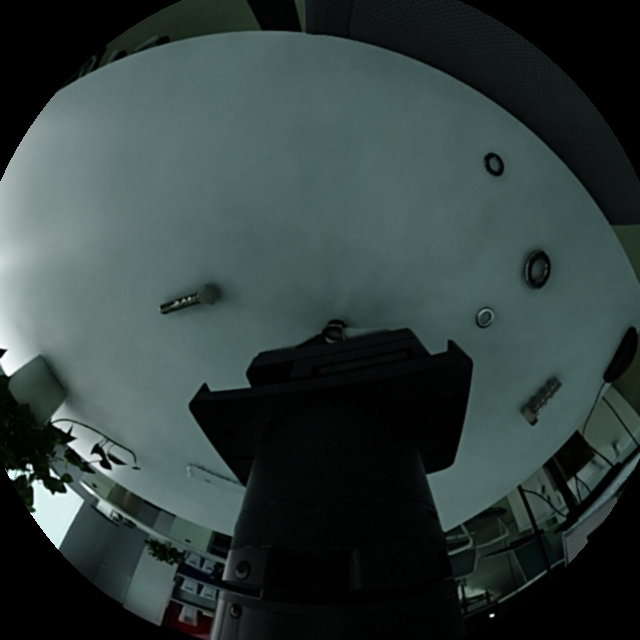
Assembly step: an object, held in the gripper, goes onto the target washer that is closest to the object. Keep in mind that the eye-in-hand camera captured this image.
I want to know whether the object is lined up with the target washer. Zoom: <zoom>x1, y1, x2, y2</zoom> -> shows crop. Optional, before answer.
<zoom>300, 290, 400, 390</zoom>
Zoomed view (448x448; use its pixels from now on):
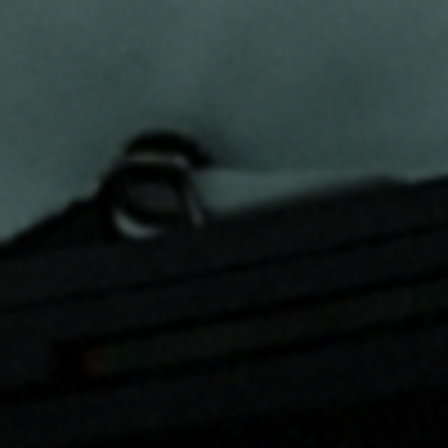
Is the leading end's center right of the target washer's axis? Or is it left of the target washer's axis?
left
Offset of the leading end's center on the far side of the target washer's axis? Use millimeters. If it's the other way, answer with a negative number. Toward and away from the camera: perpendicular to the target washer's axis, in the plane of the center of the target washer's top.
-3.1
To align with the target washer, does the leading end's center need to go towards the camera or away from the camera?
away
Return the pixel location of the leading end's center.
[147, 208]
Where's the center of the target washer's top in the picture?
[162, 184]
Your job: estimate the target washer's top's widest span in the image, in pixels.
112 px
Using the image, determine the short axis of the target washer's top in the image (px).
98 px
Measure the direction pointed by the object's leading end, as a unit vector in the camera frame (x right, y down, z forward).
[0.02, -0.41, 0.91]
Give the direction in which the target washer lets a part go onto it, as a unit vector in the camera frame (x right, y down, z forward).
[0.07, -0.42, 0.90]
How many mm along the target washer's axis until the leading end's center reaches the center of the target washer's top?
14.3 mm
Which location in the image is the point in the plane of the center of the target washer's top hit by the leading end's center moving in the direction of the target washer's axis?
[149, 168]
